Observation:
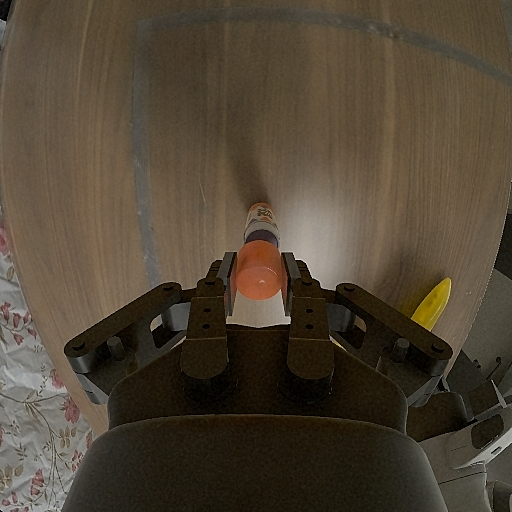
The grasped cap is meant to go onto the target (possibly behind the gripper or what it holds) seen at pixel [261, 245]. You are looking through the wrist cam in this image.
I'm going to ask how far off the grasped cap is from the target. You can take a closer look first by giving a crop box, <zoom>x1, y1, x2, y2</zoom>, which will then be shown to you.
<zoom>210, 200, 310, 300</zoom>
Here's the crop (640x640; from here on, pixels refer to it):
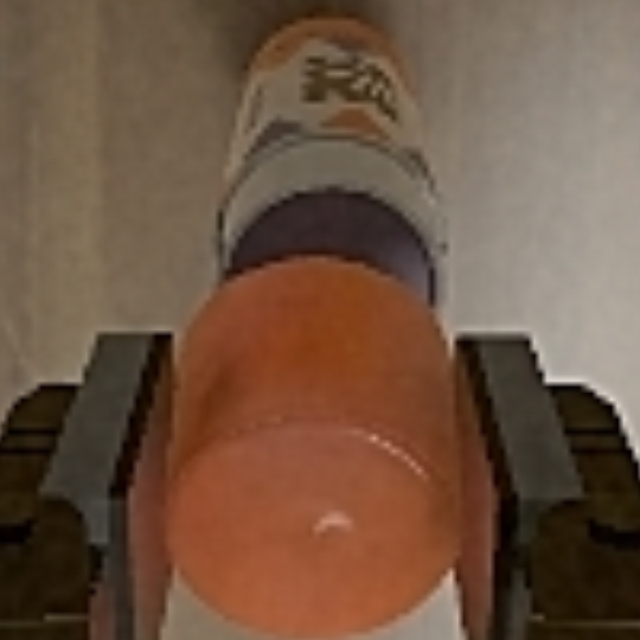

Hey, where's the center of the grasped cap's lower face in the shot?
[315, 376]

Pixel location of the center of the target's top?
[330, 291]

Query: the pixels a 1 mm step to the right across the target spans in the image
9.4

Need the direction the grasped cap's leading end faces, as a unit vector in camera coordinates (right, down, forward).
[0.02, -0.55, 0.83]

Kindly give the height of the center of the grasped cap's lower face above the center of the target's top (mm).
17

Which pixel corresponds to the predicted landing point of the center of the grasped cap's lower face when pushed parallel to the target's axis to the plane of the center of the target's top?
[316, 319]

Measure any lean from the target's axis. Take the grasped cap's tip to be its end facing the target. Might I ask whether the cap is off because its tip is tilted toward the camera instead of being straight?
Yes

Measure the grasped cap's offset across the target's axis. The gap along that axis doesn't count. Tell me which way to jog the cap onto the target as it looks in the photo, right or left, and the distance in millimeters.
Right, 2 millimeters

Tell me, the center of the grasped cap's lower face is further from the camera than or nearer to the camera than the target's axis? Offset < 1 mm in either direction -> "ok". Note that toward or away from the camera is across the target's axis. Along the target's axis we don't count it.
Further

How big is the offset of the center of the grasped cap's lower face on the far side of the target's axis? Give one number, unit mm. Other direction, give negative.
+3
